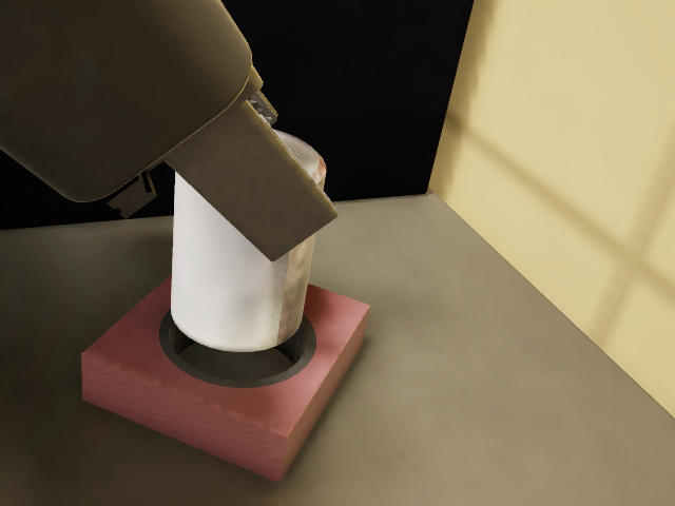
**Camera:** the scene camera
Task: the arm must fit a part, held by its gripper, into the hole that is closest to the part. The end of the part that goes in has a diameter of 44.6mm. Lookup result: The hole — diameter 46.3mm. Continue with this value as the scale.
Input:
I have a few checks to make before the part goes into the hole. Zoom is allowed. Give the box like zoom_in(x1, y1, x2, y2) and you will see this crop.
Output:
zoom_in(100, 230, 330, 460)
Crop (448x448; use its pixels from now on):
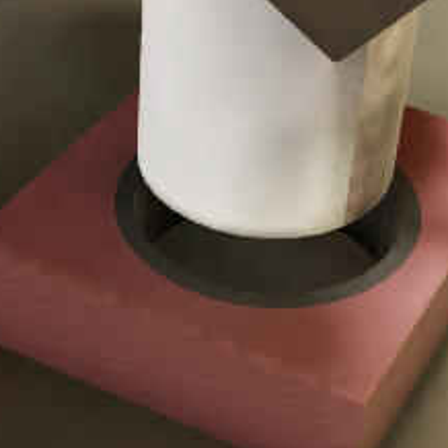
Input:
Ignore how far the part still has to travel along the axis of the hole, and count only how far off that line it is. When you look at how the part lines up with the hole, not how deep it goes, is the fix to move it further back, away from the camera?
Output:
No
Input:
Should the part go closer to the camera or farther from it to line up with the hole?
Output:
Closer
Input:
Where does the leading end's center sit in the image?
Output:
(266, 160)
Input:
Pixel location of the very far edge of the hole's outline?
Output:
(278, 124)
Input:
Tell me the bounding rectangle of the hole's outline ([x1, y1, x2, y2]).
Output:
[135, 123, 402, 293]
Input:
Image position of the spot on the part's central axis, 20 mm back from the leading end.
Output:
(276, 66)
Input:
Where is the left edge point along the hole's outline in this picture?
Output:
(135, 189)
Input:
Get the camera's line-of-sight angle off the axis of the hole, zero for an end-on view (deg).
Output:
51°
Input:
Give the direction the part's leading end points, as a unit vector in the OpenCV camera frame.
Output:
[-0.15, 0.84, 0.52]
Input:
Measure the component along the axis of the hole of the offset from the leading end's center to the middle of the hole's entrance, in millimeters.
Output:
4.9 mm
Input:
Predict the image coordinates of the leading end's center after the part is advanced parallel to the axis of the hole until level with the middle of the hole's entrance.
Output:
(264, 182)
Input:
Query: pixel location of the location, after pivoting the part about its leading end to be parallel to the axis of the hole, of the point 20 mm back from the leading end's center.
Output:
(276, 66)
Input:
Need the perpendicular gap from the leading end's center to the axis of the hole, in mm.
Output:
5.7 mm
